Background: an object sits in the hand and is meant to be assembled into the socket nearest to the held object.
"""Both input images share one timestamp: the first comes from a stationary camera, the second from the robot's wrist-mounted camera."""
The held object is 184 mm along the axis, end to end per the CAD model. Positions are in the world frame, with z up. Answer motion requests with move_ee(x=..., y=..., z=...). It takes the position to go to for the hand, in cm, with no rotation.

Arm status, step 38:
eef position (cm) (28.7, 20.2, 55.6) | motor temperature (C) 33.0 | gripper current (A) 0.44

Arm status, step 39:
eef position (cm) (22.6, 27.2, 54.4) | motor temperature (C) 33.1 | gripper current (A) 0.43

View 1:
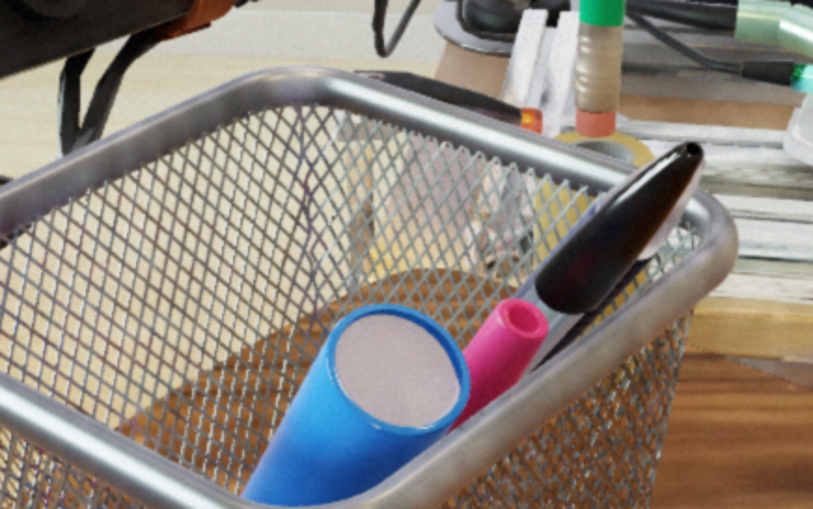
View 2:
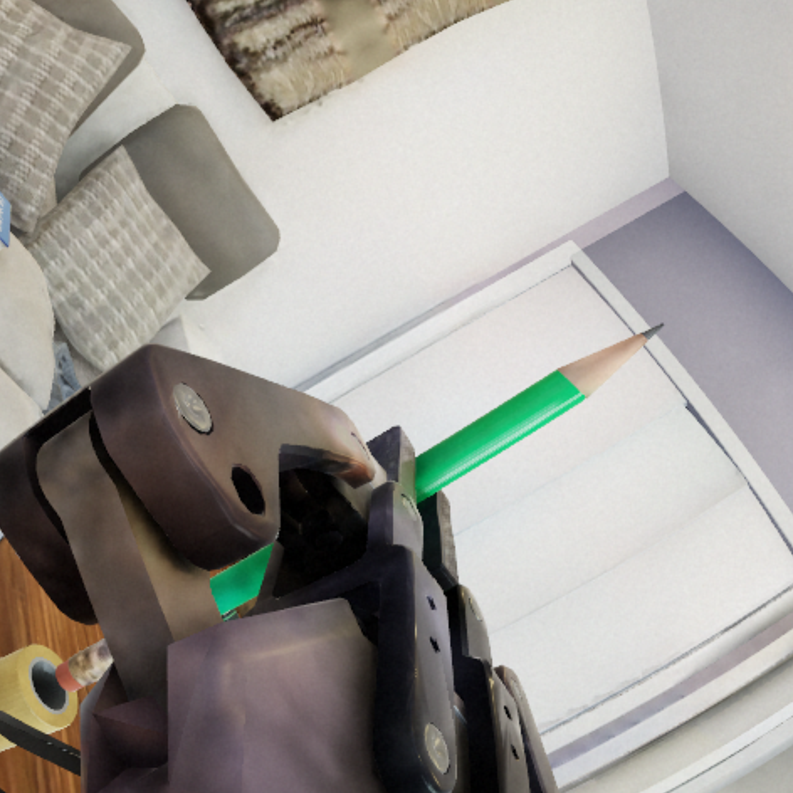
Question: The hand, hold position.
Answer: move_ee(x=22.6, y=27.2, z=54.4)
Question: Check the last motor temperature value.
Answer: 33.1 C
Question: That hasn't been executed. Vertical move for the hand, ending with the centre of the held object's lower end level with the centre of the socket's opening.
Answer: move_ee(x=22.6, y=27.2, z=53.8)
